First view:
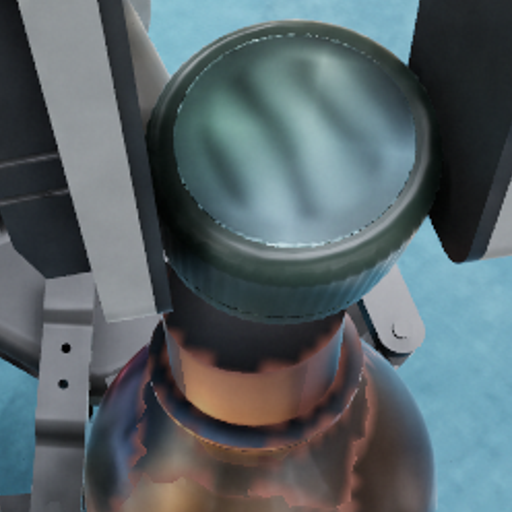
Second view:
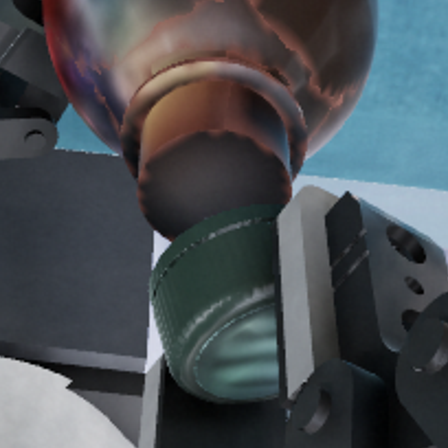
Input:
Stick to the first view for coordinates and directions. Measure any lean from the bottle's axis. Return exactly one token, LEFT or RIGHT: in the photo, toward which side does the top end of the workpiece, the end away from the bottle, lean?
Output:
RIGHT

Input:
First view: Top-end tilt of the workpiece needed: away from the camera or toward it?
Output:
The top end needs tilting 18° away from the camera.

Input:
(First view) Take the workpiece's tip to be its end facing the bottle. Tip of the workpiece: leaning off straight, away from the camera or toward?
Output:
Away

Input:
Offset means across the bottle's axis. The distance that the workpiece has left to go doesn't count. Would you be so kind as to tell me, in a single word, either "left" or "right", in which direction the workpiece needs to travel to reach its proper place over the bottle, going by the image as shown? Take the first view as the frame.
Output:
left

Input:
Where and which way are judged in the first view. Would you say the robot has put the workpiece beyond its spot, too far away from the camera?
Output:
No

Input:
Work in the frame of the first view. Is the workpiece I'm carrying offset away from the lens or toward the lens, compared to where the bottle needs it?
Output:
It's offset toward the lens.
